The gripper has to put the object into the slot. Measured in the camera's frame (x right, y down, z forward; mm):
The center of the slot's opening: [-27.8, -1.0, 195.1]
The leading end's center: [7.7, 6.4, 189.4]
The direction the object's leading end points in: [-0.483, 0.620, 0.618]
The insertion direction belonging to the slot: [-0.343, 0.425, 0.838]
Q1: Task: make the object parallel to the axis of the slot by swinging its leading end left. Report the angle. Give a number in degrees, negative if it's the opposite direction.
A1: -10
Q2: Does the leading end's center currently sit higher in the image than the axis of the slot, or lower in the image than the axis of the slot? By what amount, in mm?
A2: 9.2 mm lower
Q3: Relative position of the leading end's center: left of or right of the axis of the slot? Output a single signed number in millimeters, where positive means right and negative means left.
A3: 32.7
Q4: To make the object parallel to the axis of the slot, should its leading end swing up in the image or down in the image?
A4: Up
